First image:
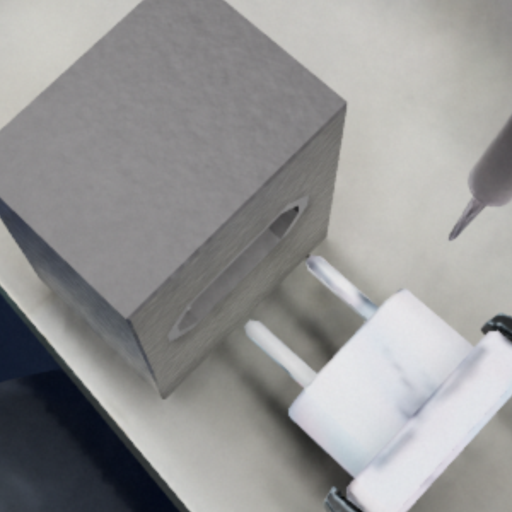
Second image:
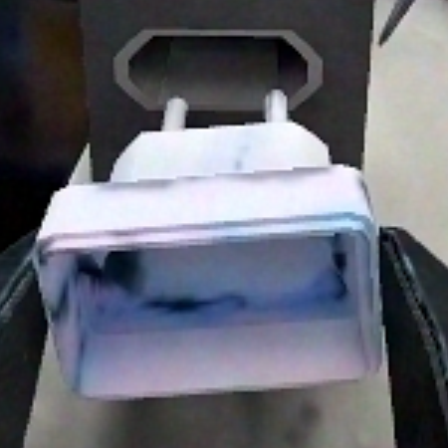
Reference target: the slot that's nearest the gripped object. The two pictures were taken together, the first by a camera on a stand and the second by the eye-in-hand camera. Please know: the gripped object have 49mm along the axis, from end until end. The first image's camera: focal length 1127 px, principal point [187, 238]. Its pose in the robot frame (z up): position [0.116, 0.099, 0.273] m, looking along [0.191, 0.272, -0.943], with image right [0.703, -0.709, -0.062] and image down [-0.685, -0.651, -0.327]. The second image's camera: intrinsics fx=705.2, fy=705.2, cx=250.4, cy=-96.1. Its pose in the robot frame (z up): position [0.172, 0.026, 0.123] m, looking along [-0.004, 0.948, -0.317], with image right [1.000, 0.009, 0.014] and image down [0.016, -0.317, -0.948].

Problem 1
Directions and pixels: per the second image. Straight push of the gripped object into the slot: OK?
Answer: No. Shift the gripped object 2.0 mm left. Then guide it straight in.
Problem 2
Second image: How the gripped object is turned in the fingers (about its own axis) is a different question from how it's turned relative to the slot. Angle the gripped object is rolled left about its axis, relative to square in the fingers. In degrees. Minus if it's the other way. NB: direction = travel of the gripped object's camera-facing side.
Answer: 8
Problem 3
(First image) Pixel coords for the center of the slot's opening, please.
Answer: [239, 268]
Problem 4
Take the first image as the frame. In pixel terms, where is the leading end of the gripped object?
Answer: [278, 290]
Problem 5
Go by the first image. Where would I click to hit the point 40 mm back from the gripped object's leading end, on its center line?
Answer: [424, 422]
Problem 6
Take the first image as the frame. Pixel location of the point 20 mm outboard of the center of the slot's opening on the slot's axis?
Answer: [309, 331]
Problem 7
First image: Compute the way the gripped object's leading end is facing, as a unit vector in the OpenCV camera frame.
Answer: [-0.71, -0.65, 0.27]
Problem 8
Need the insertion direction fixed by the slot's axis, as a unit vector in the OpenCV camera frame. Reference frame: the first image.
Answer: [-0.71, -0.65, 0.27]
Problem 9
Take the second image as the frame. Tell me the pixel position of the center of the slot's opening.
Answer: [218, 71]
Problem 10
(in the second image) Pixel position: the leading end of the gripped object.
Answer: [226, 97]
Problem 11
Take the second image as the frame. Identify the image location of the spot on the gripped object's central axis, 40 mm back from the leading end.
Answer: [215, 264]
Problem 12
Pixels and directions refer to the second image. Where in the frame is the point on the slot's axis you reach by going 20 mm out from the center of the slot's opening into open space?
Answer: [212, 131]
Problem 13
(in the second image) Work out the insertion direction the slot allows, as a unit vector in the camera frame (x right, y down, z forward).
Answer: [0.01, -0.32, 0.95]
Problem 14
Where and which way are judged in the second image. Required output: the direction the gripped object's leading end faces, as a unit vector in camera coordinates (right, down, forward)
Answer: [0.00, -0.32, 0.95]
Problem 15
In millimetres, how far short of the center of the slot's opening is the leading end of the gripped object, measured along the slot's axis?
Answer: 9.4 mm
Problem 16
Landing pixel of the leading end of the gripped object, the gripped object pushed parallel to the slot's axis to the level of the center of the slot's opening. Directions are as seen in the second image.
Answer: [228, 71]
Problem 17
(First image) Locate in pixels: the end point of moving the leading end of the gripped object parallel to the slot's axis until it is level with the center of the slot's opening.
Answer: [246, 261]
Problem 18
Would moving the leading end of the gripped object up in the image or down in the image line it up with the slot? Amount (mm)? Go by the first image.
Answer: down, 2.0 mm
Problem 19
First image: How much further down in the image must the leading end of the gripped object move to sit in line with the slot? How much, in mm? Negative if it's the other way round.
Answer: 2.0
